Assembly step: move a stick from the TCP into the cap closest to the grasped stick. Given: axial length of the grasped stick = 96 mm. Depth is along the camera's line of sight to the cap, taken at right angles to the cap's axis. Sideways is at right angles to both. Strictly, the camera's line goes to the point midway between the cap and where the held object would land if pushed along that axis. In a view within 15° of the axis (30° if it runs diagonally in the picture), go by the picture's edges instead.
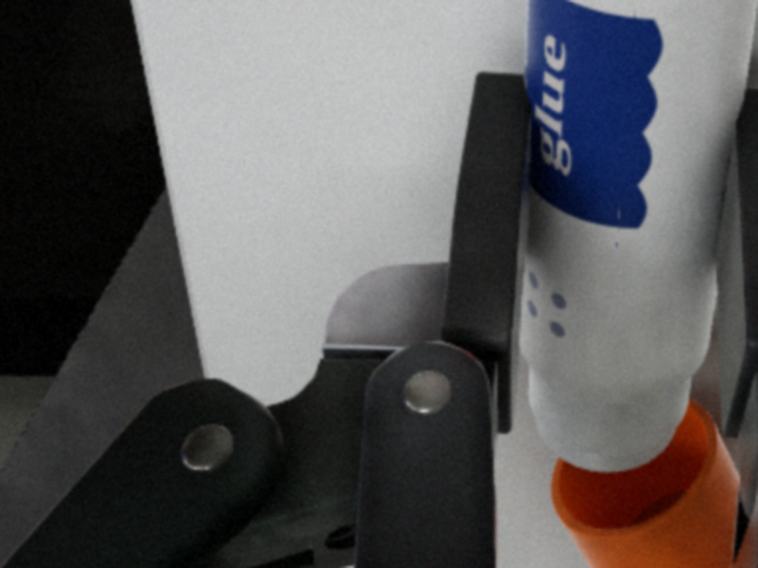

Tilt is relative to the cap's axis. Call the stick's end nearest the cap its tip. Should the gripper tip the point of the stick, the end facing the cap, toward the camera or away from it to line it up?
Toward the camera
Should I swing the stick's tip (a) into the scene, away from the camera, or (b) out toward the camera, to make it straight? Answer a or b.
b
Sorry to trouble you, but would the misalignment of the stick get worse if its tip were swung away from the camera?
Yes
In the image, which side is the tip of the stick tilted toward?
Left
